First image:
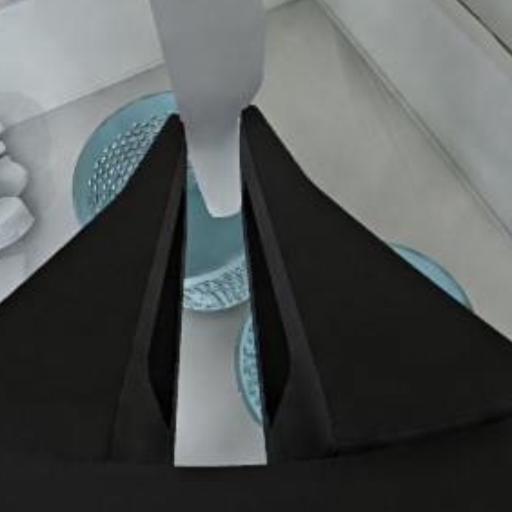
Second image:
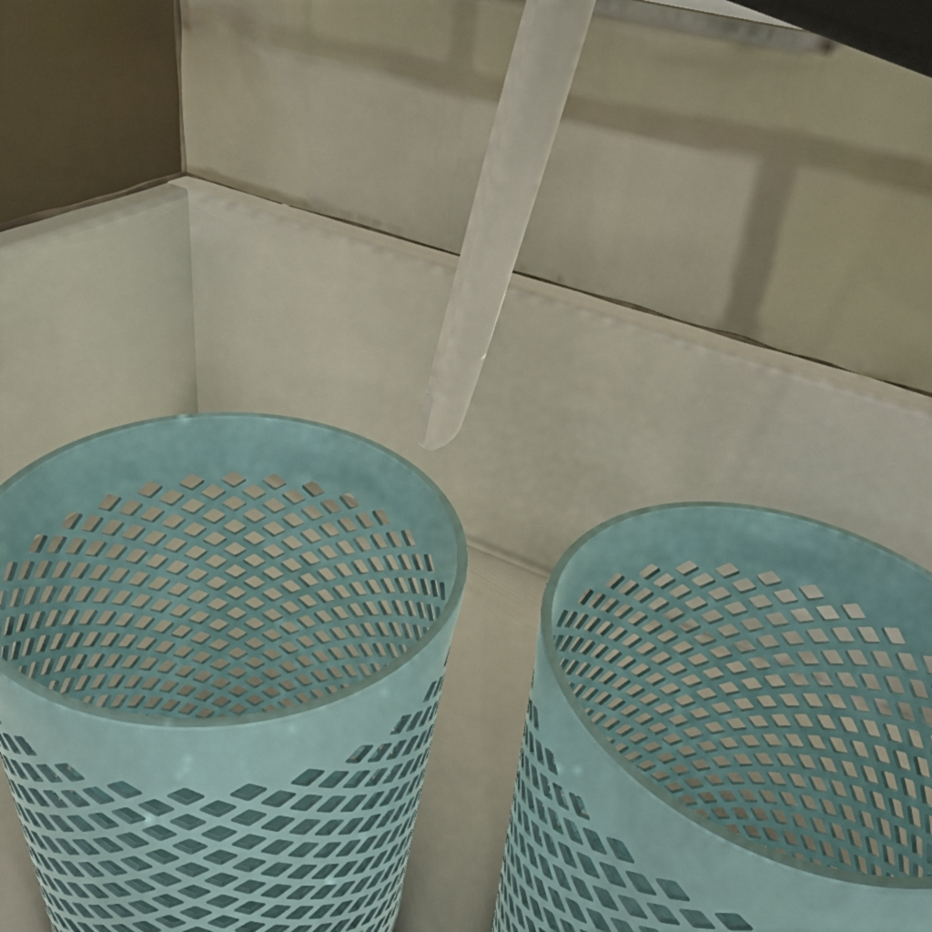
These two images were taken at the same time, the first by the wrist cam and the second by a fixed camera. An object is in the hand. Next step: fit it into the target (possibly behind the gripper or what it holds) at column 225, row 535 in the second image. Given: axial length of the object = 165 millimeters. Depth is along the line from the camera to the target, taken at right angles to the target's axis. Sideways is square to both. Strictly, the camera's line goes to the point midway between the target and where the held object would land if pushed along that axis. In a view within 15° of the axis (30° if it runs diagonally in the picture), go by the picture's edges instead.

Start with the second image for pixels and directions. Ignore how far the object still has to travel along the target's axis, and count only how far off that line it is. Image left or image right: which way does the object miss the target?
Image right
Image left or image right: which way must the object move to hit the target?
Image left
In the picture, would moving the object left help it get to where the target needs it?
Yes
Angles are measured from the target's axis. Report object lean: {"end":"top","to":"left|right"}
{"end":"top","to":"right"}
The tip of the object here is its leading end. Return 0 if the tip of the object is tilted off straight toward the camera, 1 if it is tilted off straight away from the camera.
1
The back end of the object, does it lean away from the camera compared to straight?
No
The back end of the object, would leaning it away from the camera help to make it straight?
Yes
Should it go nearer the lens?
No
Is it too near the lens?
Yes
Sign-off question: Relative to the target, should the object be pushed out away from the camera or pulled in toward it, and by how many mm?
Out away from the camera, 9.2 mm
